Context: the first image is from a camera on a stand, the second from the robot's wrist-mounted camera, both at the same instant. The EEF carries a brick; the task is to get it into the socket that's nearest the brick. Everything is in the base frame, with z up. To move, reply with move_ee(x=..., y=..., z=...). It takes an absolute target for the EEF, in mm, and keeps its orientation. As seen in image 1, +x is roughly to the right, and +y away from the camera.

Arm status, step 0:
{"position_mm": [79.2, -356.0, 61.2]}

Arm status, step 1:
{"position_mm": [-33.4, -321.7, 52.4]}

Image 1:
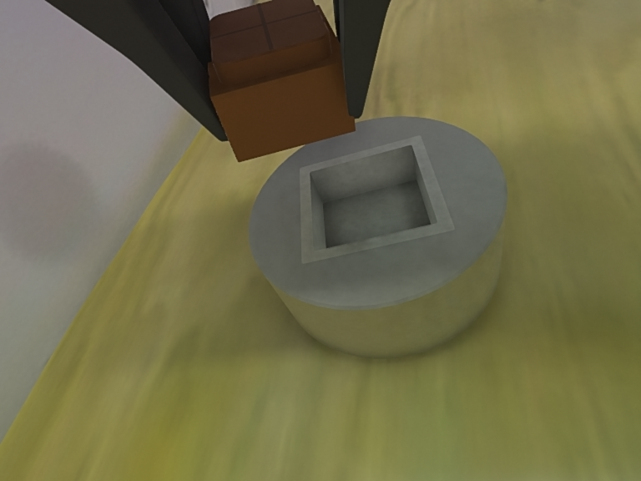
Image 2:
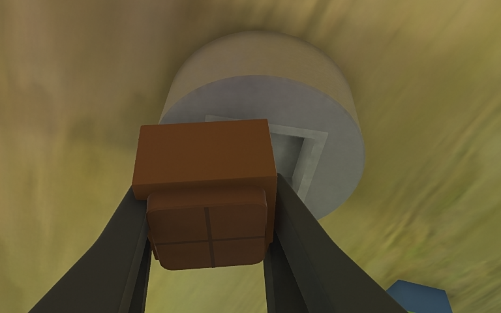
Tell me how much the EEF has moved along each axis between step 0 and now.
[-112.6, 34.3, -8.8]
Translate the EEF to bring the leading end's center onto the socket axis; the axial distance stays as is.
move_ee(x=-17.4, y=-340.1, z=52.4)
